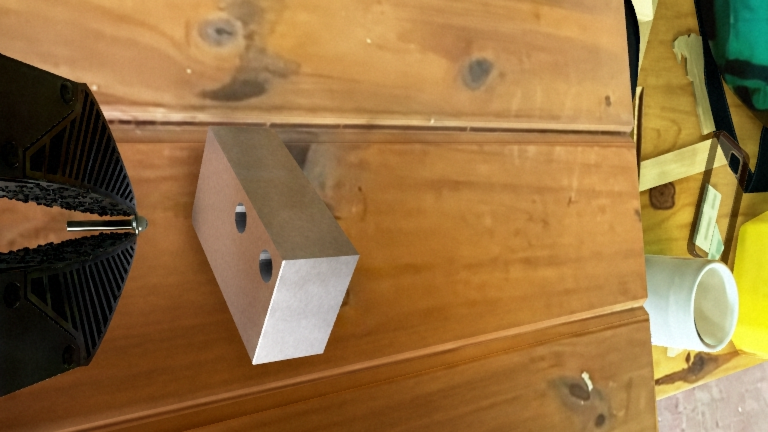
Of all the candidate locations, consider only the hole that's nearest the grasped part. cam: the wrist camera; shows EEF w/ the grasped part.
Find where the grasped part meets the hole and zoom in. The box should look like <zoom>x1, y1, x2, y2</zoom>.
<zoom>70, 70, 340, 340</zoom>
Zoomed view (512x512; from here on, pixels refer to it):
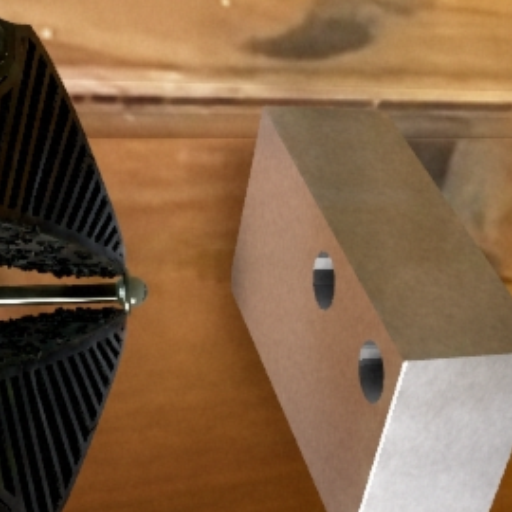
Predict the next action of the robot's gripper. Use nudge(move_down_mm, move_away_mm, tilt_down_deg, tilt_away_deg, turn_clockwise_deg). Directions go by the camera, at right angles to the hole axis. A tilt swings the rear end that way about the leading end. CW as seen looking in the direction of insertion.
nudge(-0.8, 7.4, 0, -12, 0)
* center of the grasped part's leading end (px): (147,291)
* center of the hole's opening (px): (323,280)
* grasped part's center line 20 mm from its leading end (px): (13,295)
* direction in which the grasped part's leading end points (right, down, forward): [0.93, -0.03, 0.37]
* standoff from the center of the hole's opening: 33 mm
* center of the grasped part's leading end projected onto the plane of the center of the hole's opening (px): (338,284)
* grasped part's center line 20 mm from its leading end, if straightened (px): (14,295)
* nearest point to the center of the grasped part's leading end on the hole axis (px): (137,286)
